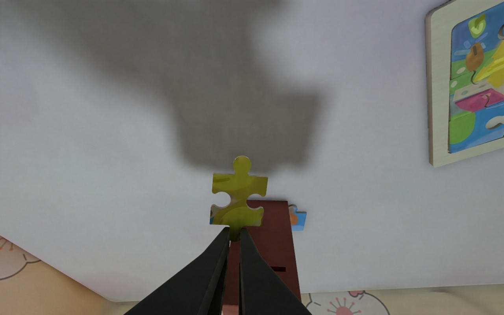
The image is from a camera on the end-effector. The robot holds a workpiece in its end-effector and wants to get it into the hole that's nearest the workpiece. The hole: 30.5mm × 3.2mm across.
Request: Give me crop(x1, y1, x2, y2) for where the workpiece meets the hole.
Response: crop(110, 110, 310, 310)
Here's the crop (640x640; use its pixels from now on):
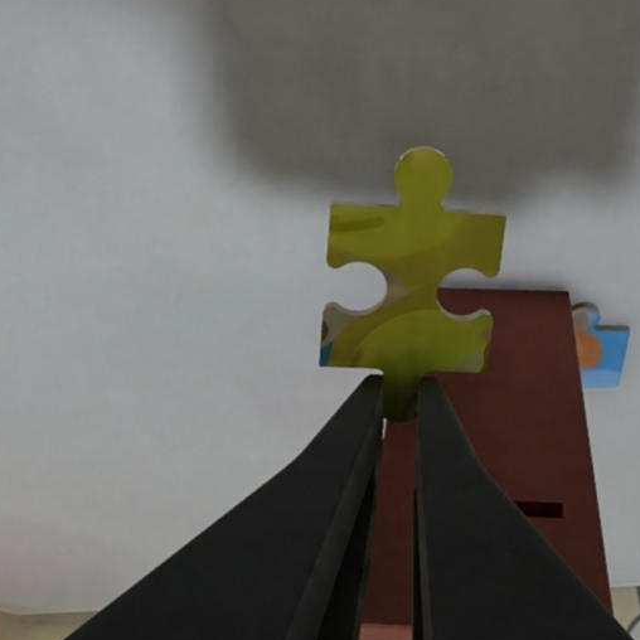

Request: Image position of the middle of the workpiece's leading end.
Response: (398, 419)

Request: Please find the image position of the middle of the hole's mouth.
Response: (492, 507)

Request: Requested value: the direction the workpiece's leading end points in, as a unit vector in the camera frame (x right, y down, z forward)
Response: [-0.11, 0.98, 0.19]

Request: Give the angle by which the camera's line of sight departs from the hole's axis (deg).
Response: 25

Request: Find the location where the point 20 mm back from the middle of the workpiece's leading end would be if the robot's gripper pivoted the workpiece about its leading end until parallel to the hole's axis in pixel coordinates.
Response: (390, 347)

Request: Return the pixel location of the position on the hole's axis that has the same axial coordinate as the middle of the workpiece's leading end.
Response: (496, 406)

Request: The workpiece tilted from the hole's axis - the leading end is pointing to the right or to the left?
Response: Left

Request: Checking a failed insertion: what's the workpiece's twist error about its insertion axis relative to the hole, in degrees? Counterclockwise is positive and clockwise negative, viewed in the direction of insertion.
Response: 8°

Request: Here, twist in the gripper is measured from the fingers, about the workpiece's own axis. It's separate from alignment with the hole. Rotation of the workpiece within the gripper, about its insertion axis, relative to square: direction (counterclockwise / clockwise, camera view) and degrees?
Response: counterclockwise, 5°

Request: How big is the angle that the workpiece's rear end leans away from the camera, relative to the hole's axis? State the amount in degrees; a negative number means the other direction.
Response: 23

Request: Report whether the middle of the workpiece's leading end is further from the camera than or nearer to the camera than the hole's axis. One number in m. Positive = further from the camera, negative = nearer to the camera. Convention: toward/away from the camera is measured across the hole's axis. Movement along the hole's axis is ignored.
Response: -0.0015

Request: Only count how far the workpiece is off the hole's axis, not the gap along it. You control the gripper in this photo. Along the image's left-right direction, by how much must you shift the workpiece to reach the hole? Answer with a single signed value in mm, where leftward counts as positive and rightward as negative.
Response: -17.8 mm

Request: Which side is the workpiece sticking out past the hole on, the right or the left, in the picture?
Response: left
